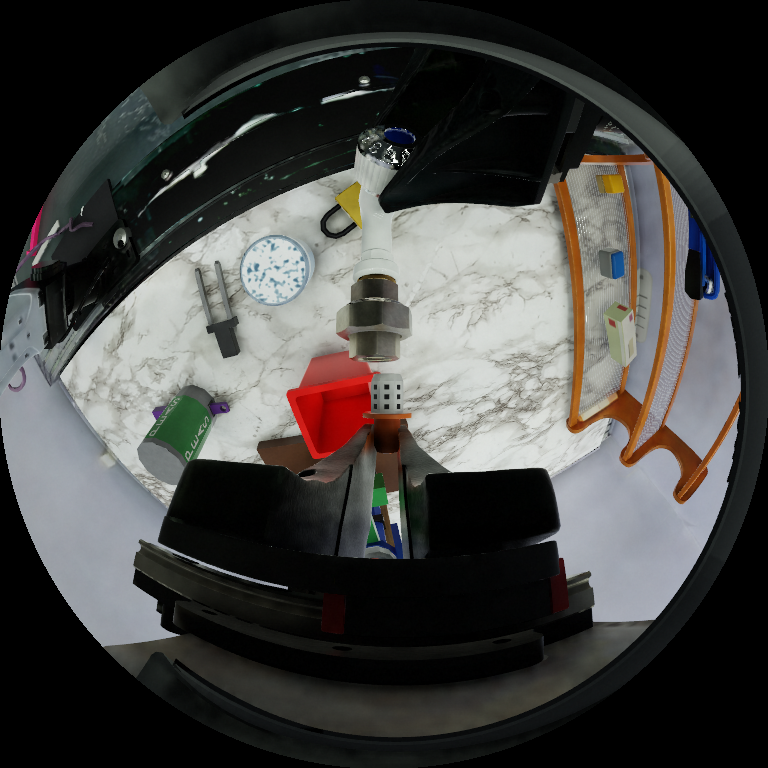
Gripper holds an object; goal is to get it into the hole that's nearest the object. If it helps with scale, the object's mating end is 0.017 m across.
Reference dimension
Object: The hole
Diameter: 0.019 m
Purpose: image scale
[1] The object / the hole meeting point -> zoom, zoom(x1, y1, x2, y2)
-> zoom(320, 350, 450, 480)
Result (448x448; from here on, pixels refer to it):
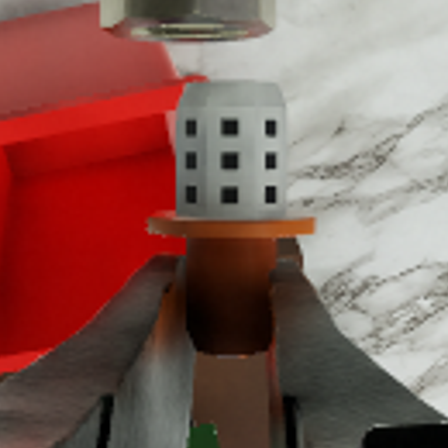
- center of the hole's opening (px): (189, 33)
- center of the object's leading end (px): (232, 83)
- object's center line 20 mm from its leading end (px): (232, 211)
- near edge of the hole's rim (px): (187, 25)
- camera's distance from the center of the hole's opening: 14.4 cm
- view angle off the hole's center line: 82.6°
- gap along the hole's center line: 8 mm
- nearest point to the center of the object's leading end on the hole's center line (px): (189, 83)

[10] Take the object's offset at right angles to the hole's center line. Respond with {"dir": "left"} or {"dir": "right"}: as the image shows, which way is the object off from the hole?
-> {"dir": "right"}

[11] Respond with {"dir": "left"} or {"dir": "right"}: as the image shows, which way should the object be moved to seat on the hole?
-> {"dir": "left"}

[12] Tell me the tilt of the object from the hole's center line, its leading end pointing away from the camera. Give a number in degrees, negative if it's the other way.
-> -0.4

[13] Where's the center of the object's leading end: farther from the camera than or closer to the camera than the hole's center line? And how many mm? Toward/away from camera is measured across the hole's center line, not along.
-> Hard to tell from this view: somewhere between 12 mm closer and 6 mm farther. I'd look again from closer, or from another side.
